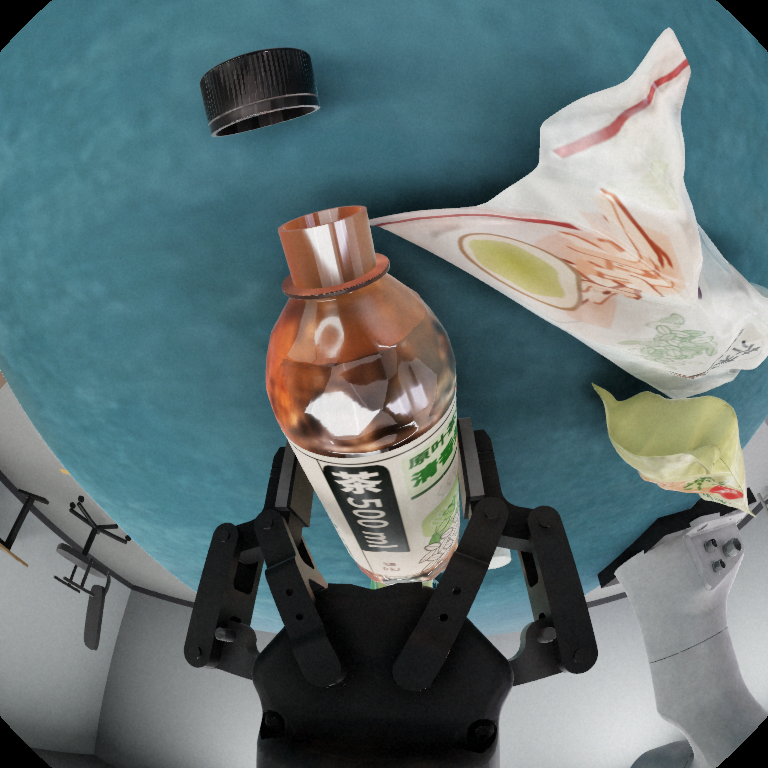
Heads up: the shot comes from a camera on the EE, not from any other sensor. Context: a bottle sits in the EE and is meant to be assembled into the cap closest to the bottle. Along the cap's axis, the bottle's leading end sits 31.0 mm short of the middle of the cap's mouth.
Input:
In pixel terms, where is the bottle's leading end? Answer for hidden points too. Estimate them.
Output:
[321, 217]
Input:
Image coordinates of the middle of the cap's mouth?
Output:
[265, 120]
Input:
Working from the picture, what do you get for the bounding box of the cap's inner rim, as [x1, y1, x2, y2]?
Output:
[216, 106, 315, 135]
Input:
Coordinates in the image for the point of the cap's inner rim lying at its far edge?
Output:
[268, 125]
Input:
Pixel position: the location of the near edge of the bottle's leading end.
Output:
[325, 224]
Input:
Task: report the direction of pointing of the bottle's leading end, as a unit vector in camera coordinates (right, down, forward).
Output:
[-0.16, -0.76, -0.62]
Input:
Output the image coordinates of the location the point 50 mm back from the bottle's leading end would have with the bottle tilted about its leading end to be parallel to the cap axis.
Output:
[355, 362]
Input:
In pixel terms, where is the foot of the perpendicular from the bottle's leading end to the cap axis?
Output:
[289, 222]
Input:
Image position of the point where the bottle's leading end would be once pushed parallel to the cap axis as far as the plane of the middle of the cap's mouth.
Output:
[298, 110]
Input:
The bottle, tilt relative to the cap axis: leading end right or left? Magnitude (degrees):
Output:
Left, 1 degree
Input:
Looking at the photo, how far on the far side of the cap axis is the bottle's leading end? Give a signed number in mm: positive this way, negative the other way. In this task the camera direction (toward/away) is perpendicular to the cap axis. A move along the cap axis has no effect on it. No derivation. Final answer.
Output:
-4
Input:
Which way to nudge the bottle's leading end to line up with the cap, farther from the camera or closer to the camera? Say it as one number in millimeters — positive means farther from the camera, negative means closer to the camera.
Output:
4
